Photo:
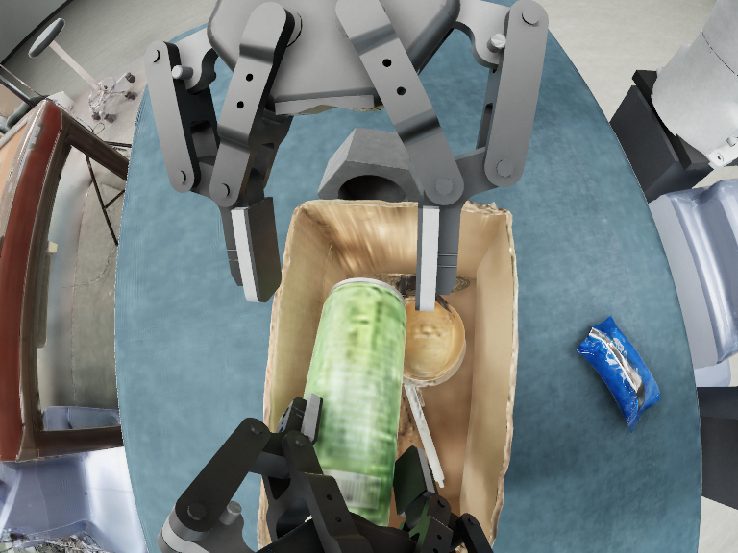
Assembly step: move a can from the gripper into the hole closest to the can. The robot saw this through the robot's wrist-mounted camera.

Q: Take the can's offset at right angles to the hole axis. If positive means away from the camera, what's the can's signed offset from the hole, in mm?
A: +4.3 mm
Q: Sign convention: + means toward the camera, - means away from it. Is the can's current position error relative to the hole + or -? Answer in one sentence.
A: The error is -.
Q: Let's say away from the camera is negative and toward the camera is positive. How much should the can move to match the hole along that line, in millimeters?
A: +4.3 mm
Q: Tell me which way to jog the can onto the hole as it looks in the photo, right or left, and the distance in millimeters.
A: Left, 8.5 millimeters
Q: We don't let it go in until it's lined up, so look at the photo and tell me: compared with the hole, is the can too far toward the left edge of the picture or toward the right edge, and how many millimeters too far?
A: Toward the right edge, 8.5 mm
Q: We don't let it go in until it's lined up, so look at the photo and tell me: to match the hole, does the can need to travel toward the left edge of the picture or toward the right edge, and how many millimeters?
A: Toward the left edge, 8.5 mm
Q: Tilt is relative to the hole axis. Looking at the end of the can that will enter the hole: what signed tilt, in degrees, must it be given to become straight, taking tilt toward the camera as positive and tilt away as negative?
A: 5°
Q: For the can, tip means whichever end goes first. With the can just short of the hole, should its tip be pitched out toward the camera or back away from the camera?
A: Out toward the camera
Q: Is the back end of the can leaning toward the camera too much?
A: Yes
